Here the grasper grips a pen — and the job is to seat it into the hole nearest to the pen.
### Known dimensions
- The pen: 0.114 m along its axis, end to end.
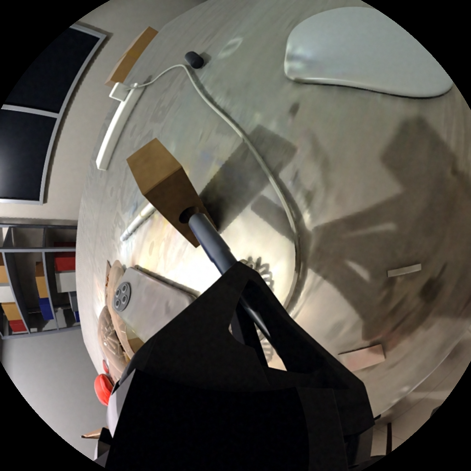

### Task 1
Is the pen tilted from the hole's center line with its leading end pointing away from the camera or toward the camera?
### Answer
away
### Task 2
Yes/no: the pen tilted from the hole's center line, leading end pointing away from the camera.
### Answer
yes
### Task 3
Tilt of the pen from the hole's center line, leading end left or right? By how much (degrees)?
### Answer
2.7° right
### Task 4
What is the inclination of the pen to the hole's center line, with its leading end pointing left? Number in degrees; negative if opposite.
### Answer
-2.7
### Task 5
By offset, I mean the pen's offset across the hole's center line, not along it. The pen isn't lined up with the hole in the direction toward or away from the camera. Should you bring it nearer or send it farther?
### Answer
Nearer
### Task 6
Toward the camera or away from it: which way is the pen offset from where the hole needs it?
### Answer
Away
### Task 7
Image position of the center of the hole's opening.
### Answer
(189, 215)
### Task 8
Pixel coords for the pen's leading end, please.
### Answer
(195, 218)
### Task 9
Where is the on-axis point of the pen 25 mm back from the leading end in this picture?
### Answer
(213, 244)
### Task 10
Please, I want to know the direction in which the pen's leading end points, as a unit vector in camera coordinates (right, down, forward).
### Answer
[-0.54, -0.67, 0.50]
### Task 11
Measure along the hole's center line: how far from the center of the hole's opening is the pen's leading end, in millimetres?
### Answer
3 mm
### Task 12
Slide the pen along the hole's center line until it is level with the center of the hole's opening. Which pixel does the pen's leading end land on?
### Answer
(193, 215)
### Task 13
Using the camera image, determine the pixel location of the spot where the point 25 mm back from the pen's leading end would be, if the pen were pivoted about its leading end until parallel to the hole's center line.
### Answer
(215, 244)
